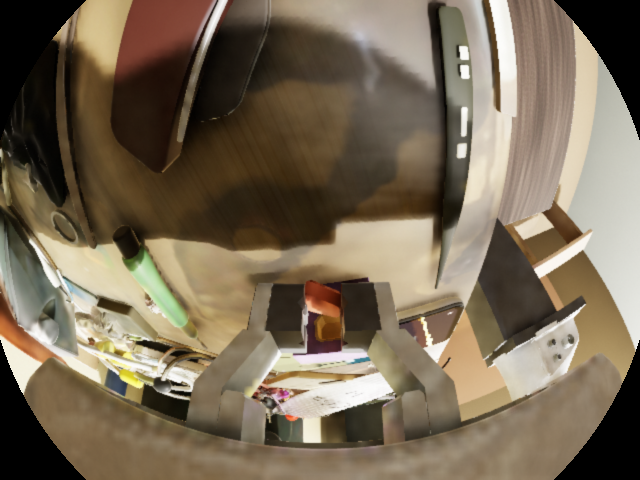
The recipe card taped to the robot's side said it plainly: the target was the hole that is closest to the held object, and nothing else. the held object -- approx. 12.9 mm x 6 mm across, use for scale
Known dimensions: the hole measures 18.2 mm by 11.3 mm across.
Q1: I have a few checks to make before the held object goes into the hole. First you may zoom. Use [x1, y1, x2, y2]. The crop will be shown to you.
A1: [300, 270, 400, 370]
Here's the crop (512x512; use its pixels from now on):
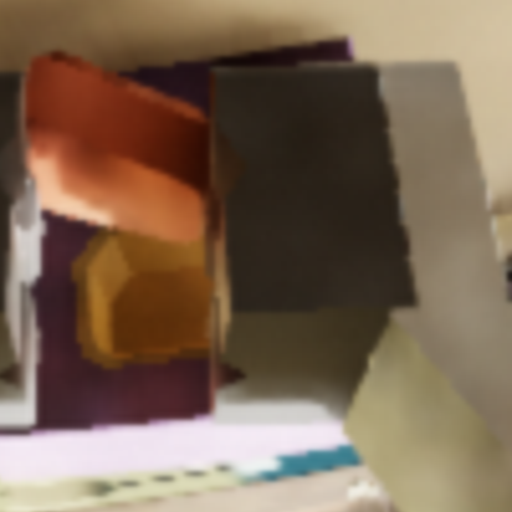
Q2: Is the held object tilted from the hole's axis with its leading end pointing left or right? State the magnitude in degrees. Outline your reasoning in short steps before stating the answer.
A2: Leading end at x=125, y=196
10 mm back along its center line: x=113, y=129
If it were straight, that would be at x=96, y=122
The difference has a component of 14.2 px right
At about 16.19 px/mm, that's 14.2 / 16.19 = 0.9 mm
Its tail end leans asin(0.9 / 10) = 5° that way, so its leading end points left
So: 5 degrees left
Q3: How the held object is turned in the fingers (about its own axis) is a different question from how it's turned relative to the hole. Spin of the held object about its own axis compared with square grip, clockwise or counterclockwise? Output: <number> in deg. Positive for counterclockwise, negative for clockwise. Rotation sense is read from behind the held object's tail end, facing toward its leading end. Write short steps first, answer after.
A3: Across its leading end, its midline runs from x=41, y=175 to x=212, y=217
Square in the fingers, that would run from x=36, y=199 to x=215, y=192
So it's rolled about 18° clockwise
So: -18
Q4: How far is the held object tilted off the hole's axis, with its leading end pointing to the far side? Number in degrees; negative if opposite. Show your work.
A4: If it were straight, the held object would be seen about 30° from end-on
It's seen about 25° from end-on
Its tail end leans 30 - 25 = 5° to the near side, so its leading end points to the far side
So: 5
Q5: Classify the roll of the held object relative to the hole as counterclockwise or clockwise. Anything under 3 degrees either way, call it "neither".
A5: Clockwise
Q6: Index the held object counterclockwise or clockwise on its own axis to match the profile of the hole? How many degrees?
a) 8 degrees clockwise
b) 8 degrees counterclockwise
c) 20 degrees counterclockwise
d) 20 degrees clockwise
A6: c
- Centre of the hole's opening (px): x=200, y=283
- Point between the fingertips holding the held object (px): x=120, y=106
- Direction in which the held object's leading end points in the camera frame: [0.09, 0.66, 0.74]
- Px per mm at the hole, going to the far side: 11.1
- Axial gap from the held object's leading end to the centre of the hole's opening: 16.9 mm
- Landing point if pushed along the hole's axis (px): x=164, y=291
